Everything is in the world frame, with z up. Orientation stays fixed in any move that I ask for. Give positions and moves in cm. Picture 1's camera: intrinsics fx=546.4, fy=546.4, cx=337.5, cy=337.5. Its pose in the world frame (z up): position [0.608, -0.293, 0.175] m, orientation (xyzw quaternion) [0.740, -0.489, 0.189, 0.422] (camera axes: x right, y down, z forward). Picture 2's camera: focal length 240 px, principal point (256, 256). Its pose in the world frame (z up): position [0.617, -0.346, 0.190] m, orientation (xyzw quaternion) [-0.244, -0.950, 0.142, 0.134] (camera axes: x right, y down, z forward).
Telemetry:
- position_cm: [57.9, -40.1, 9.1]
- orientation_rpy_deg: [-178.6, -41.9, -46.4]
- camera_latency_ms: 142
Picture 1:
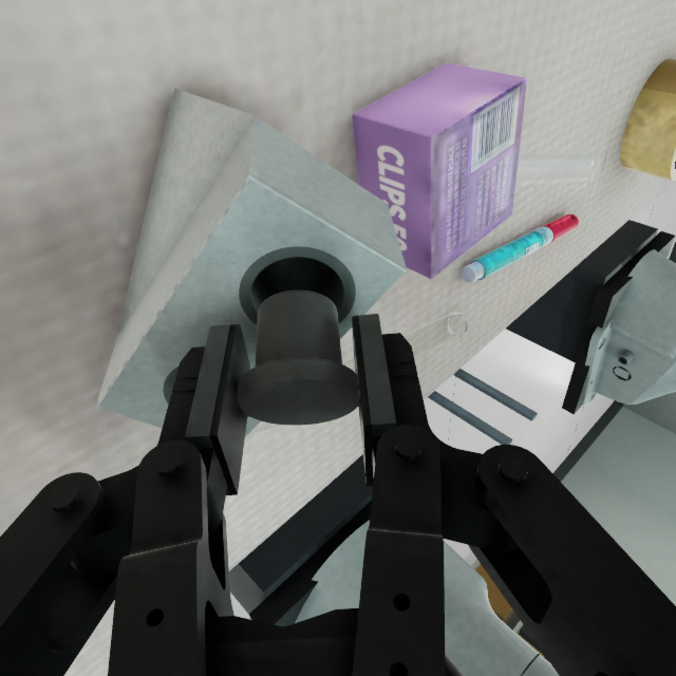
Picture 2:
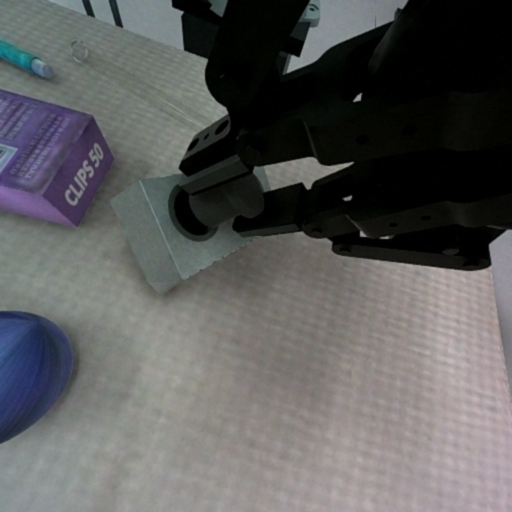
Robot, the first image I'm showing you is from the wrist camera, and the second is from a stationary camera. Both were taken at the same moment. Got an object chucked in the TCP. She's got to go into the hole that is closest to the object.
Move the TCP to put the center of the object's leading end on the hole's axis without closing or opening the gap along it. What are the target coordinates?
[57.9, -40.1, 9.1]
